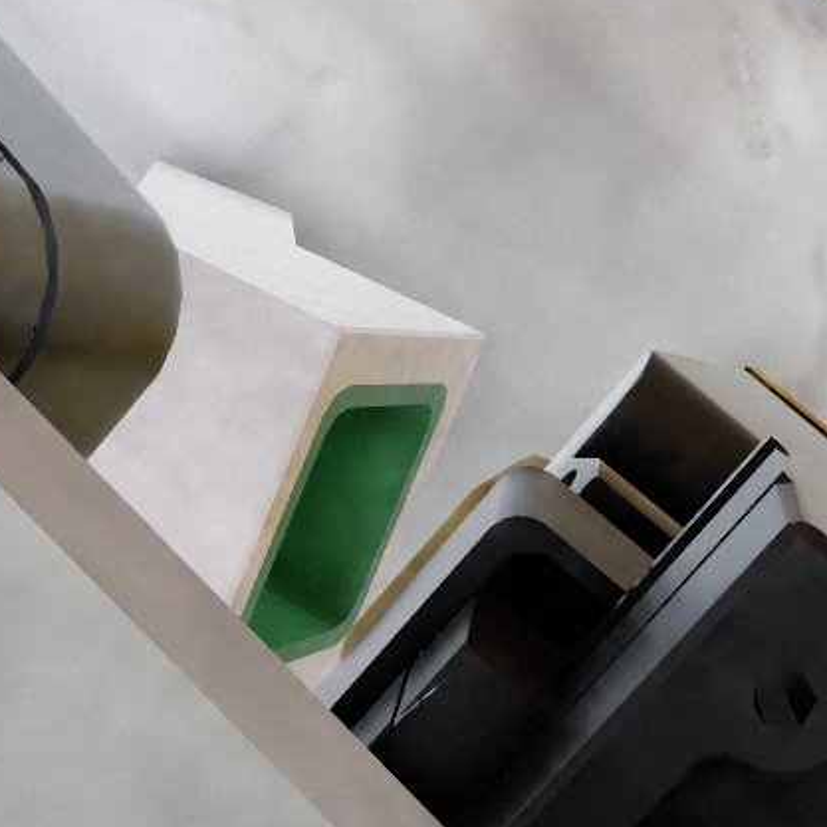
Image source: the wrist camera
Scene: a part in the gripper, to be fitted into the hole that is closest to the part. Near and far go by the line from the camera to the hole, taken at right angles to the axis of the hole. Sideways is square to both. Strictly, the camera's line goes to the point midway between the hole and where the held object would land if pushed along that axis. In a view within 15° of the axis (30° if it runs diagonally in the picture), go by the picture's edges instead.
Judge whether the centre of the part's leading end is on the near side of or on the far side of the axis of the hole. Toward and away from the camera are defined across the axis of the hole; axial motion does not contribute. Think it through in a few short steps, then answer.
Leading end at [434, 543], hole at [342, 524]
Gap along the axis ≈ 11.2 mm
Pushed straight in, it lands at [347, 497]
Its miss has a component of 8.0 px to the near side
Scale that way ≈ 3.39 px/mm
Offset = 8.0 / 3.39 = 2.4 mm
Answer: Near side

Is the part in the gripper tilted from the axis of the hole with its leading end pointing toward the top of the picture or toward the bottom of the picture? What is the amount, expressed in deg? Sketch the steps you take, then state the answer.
Leading end at [434, 543]
10 mm back along its center line: [504, 610]
If it were straight, that would be at [516, 587]
The difference has a component of 26.5 px toward the bottom of the picture
At about 9.89 px/mm, that's 26.5 / 9.89 = 2.7 mm
Its back end leans asin(2.7 / 10) = 16° that way, so its leading end points toward the top of the picture
Answer: 16° up

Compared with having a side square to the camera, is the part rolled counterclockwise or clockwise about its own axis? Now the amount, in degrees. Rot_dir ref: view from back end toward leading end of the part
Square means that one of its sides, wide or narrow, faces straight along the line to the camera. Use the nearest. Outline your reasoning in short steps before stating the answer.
Across its leading end, its midline runs from [360, 627] to [510, 458]
Square to the camera, that would run from [352, 632] to [514, 457]
So it's rolled about 19° counterclockwise
Answer: 19° counterclockwise

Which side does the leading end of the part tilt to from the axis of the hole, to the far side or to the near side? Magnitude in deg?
14° to the near side
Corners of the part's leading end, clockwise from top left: [483, 474], [533, 444], [393, 603], [323, 655]
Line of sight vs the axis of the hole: 69°
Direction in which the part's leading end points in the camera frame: [-0.73, -0.66, 0.19]
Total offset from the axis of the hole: 3.7 mm
